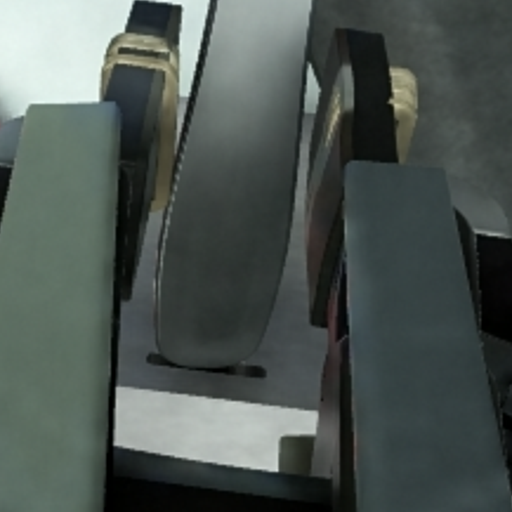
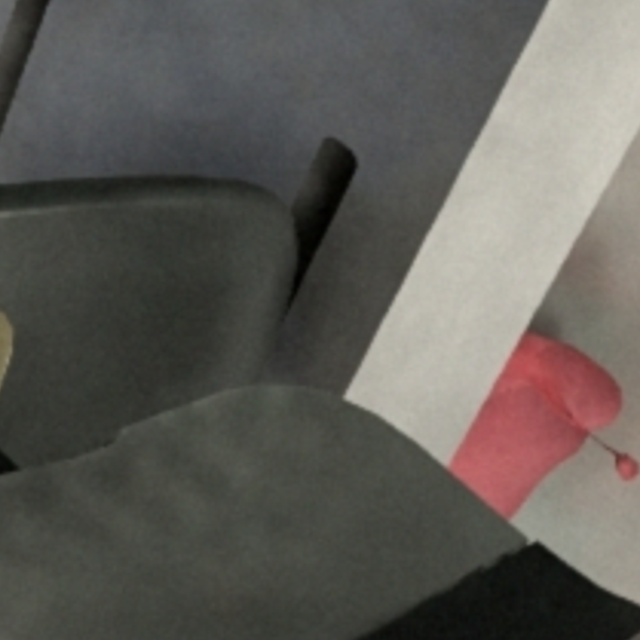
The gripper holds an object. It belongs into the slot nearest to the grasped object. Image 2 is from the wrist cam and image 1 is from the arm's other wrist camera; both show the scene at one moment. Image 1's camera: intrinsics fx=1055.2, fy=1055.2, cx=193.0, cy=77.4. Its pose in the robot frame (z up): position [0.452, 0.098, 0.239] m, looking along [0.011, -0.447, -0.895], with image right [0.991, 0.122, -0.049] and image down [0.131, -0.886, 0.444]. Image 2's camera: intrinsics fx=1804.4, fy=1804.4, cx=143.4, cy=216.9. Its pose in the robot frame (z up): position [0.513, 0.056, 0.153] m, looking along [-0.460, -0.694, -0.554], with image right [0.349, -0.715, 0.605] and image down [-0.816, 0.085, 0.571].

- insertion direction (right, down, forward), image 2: [0.72, -0.09, 0.69]
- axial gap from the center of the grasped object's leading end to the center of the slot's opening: 1 mm
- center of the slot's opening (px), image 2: x=276, y=286

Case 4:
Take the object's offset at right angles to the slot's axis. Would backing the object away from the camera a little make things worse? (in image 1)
No

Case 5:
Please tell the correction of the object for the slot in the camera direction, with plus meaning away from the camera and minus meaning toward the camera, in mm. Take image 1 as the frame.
+2 mm
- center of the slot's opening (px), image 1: x=206, y=365
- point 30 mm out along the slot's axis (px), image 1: x=230, y=218

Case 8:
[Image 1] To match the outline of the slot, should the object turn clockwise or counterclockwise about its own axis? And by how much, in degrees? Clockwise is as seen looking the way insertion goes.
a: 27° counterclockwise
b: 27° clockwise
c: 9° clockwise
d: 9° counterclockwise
c
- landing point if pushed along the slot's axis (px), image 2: x=289, y=309
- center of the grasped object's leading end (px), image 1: x=203, y=365
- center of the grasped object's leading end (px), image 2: x=273, y=312
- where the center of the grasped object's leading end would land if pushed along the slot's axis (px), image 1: x=202, y=371
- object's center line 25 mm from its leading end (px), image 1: x=224, y=244
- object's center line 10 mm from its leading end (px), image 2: x=155, y=335

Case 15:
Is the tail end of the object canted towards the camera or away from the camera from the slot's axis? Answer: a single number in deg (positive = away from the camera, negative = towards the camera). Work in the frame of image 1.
-1

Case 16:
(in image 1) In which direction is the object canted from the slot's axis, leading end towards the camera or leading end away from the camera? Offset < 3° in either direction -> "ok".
ok
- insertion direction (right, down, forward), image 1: [-0.12, 0.89, 0.45]
